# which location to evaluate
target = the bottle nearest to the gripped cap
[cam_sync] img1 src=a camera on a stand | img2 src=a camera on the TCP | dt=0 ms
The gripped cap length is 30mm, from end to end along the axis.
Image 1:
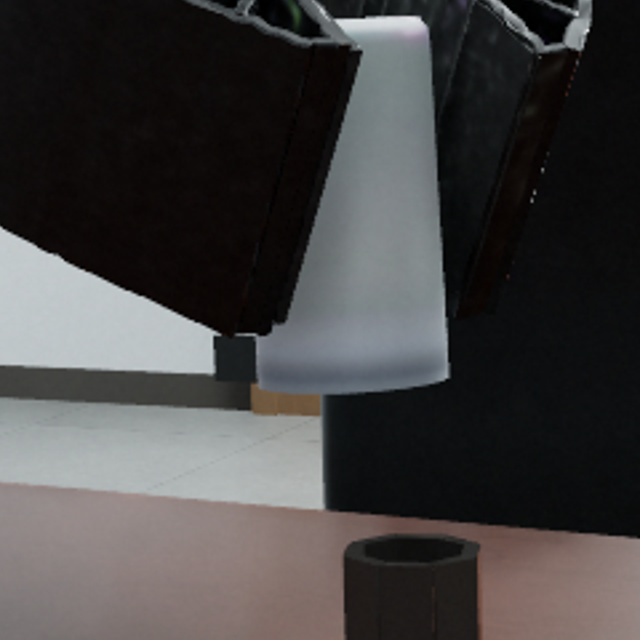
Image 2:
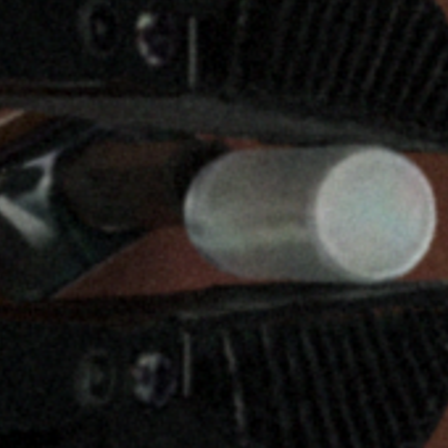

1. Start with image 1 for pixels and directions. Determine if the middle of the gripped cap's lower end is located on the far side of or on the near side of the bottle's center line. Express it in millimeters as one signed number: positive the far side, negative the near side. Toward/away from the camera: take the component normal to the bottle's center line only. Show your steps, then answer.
Image 1: leading end at [353, 380], bottle at [411, 549]
Image 2: leading end at [251, 214], bottle at [207, 183]
Let g be the gap along the axis, d the offset away from image 1's camera, and s the offset to the right in image 1
s ≈ -4.6 mm
In image 1 it looks 14.4 mm out along the axis: 0.97 g + 0.24 d = 14.4
In image 2 it looks 4.7 mm out along the axis: 0.45 g - 0.72 d + 0.53 s = 4.7
Solving: g = 15.0 mm, d = -0.6 mm
Final answer: -0.6
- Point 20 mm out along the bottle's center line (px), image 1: [406, 319]
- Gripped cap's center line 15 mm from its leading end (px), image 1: [343, 204]
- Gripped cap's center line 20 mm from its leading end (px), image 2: [332, 214]
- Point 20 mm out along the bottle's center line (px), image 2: [288, 181]
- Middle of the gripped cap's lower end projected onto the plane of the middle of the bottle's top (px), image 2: [191, 214]
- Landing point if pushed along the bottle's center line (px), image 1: [358, 552]
